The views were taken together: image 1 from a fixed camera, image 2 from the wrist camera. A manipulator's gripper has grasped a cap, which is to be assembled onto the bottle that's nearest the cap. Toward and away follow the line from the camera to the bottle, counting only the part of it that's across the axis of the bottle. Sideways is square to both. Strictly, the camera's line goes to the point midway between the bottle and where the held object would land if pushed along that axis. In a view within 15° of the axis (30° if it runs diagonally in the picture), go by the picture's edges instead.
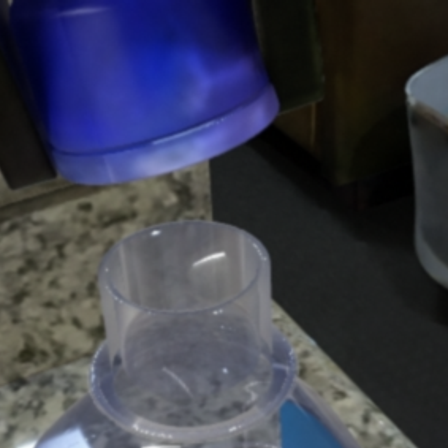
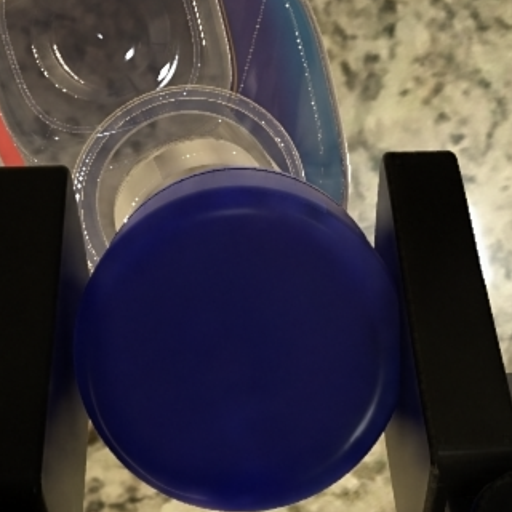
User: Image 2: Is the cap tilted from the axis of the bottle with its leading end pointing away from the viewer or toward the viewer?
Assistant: away
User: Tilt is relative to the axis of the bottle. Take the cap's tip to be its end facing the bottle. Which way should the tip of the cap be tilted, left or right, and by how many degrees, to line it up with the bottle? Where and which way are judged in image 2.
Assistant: Left, 5 degrees
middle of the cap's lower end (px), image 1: (167, 137)
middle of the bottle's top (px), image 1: (183, 266)
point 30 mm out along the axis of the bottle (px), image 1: (166, 73)
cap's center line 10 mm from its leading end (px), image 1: (146, 64)
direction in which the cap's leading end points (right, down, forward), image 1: [0.28, 0.85, 0.44]
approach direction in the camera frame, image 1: [0.09, 0.78, 0.62]
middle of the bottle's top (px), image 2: (213, 248)
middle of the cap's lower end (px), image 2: (241, 308)
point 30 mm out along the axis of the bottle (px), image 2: (263, 345)
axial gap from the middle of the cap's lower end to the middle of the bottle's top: 20.8 mm
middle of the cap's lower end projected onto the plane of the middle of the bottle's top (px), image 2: (209, 246)
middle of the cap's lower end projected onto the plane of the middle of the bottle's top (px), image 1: (179, 265)
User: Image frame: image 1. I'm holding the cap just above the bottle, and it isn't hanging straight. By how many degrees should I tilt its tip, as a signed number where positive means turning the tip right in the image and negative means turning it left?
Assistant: -11°
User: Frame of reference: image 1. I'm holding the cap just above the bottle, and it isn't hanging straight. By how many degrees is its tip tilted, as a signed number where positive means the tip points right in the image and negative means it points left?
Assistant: 11°
